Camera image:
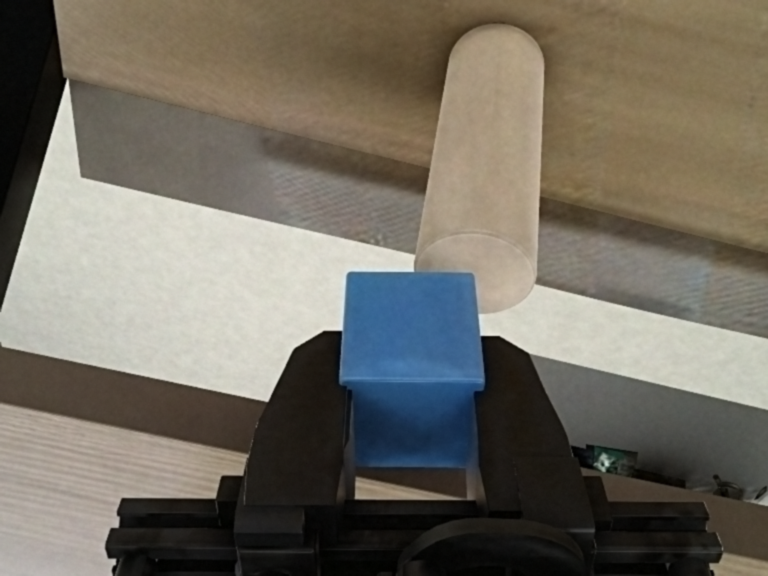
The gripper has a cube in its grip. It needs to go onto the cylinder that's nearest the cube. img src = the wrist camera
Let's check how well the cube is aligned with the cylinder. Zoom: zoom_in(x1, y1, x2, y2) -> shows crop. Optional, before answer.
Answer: zoom_in(220, 100, 670, 550)
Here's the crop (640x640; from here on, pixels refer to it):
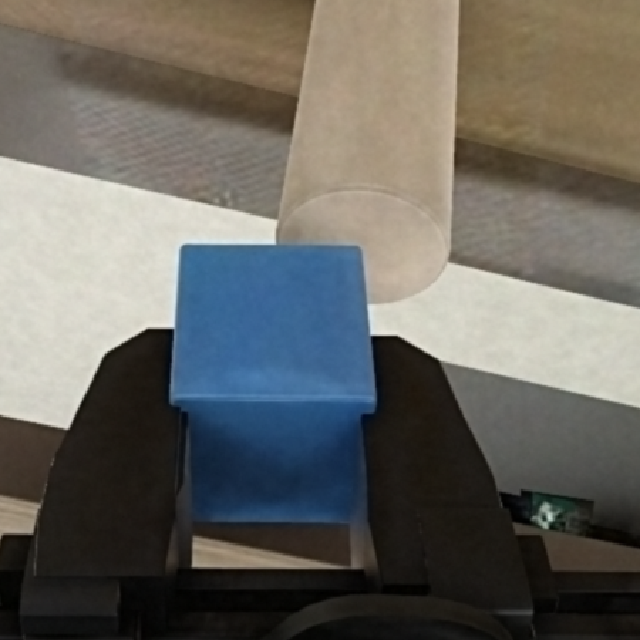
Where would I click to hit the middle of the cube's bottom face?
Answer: (268, 309)
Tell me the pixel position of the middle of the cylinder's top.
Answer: (361, 251)
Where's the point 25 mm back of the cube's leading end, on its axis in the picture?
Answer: (270, 437)
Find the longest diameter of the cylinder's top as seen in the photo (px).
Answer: 175 px
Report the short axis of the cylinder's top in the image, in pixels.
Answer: 118 px
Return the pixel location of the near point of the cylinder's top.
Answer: (372, 188)
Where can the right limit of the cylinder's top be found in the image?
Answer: (448, 262)
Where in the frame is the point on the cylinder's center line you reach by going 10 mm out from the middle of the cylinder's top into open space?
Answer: (356, 295)
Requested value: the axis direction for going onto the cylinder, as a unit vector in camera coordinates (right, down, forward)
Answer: [0.15, -0.74, 0.66]
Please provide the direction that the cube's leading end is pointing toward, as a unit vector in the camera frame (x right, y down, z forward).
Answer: [0.01, -0.69, 0.72]
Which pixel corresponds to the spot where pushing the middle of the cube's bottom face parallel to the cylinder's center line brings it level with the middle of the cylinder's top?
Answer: (284, 217)
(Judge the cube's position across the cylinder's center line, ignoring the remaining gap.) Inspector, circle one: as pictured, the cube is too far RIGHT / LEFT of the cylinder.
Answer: Left
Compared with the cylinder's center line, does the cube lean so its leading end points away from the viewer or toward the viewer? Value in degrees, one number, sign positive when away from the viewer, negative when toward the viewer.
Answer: 4.9
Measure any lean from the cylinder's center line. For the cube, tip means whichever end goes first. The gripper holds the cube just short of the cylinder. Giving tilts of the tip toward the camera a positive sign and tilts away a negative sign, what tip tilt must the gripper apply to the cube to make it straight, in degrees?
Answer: +4.9°
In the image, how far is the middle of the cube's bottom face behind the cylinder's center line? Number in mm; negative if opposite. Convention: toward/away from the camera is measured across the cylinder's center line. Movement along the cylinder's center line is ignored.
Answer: -5.6
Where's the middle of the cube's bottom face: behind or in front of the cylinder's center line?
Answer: in front
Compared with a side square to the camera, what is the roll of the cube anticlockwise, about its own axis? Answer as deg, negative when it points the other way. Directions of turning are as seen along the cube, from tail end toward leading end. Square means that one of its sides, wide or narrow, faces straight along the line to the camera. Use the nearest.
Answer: -1.8
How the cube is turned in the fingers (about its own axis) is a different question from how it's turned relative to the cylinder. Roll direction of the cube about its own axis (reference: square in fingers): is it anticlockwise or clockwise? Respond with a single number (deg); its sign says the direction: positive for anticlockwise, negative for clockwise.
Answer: -0.4
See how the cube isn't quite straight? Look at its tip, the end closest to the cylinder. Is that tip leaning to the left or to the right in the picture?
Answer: Left
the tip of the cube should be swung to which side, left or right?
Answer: right
